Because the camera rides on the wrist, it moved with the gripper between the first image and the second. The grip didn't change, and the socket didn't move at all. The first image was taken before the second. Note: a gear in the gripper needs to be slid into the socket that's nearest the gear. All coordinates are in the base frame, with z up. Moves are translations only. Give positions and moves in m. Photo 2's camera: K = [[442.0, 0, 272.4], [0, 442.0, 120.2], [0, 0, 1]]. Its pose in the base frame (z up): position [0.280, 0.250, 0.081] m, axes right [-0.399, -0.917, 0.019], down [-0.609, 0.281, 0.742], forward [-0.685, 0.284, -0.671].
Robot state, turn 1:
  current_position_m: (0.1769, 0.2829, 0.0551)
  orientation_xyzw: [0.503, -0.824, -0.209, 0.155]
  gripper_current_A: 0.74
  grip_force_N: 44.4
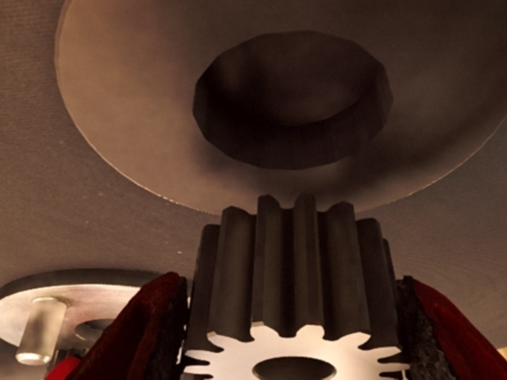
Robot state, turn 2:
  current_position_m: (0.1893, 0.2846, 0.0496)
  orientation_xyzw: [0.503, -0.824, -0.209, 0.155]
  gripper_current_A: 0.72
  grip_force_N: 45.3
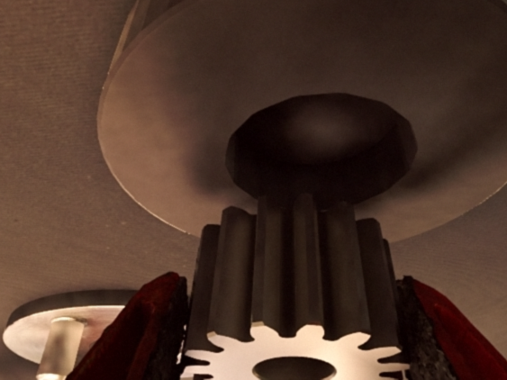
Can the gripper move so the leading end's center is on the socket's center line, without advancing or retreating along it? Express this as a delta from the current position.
(0.0087, -0.0111, 0.0000)
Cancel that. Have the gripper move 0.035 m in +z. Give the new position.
(0.1893, 0.2846, 0.0846)
